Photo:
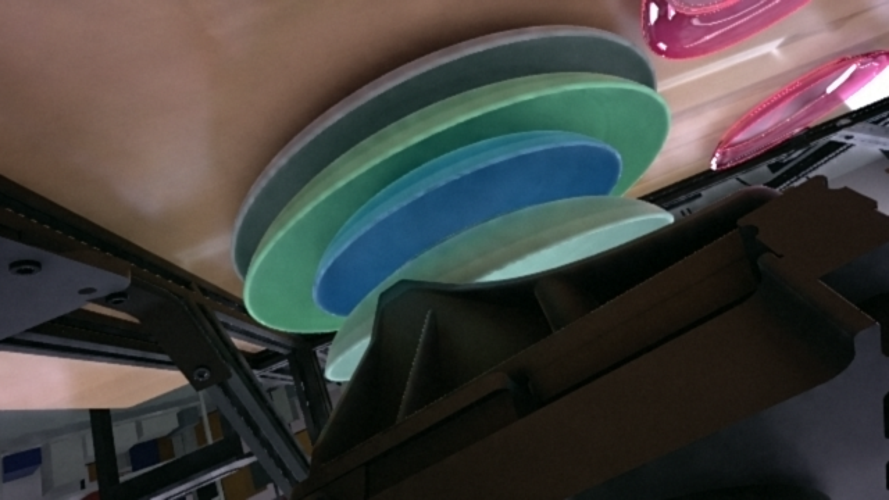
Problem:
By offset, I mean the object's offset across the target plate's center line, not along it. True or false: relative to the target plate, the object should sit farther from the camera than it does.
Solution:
True
